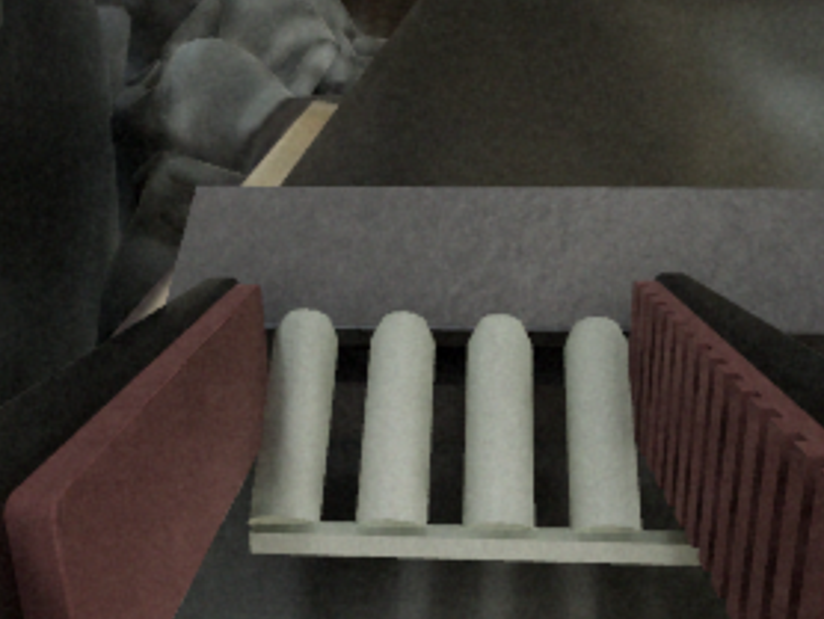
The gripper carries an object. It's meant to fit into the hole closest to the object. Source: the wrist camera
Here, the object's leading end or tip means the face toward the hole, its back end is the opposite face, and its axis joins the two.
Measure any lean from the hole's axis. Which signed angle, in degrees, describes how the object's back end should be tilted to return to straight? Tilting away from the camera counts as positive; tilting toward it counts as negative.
-6°
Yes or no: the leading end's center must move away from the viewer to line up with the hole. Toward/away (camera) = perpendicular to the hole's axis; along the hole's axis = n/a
Yes
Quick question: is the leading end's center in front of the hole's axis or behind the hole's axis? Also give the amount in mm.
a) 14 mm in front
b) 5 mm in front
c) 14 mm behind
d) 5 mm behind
a
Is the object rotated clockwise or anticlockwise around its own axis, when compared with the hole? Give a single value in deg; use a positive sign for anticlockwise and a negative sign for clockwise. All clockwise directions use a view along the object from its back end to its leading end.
-2
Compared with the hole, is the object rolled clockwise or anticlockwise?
Clockwise
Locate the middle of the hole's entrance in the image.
(448, 365)
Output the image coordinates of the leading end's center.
(451, 323)
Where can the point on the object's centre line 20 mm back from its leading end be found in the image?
(447, 465)
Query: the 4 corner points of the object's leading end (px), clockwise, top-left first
(276, 305), (627, 315), (617, 339), (286, 330)
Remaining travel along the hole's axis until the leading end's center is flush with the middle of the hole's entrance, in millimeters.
2 mm
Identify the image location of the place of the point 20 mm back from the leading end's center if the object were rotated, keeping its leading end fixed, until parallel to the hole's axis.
(447, 458)
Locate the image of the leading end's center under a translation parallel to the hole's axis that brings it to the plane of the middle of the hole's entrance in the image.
(452, 313)
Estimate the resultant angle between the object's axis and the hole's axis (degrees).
6°
